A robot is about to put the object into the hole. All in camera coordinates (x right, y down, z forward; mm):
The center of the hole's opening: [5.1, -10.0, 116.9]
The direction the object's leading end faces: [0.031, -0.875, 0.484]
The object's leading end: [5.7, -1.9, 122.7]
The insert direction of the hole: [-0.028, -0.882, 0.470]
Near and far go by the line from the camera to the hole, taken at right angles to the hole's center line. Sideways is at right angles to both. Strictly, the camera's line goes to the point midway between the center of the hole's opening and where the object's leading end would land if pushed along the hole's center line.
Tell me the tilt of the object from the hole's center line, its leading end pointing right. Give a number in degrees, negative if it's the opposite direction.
+3

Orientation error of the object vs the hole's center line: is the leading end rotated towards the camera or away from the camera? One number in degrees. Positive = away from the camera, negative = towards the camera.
+1

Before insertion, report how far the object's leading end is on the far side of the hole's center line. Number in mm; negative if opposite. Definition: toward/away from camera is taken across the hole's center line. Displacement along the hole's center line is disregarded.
+8.9
